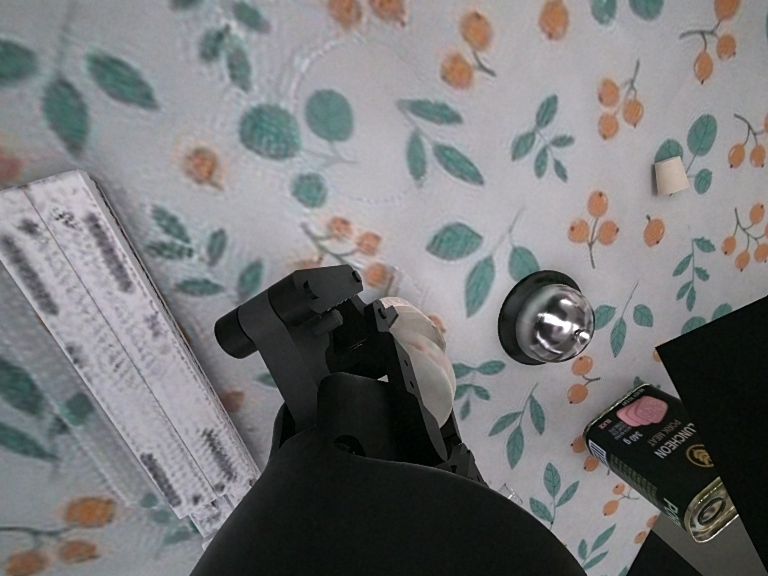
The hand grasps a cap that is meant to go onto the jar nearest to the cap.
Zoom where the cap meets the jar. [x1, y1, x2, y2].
[240, 290, 500, 550]
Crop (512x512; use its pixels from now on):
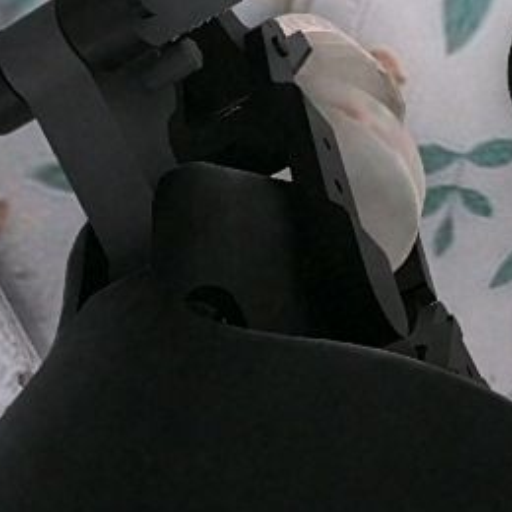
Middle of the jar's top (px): [333, 125]
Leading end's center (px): [316, 171]
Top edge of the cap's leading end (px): [314, 74]
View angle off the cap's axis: 37°
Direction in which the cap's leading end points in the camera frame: [0.30, -0.32, 0.90]
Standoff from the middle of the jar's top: 31.5 mm
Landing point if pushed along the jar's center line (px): [285, 121]
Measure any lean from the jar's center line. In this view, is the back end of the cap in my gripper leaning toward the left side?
Yes
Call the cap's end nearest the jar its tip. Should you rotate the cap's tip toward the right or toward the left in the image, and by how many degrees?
Toward the left, 32°
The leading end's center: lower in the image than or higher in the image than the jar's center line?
Higher
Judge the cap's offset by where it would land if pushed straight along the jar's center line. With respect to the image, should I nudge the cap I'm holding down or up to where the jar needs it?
down
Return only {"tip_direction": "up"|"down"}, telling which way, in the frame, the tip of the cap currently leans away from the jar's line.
{"tip_direction": "up"}
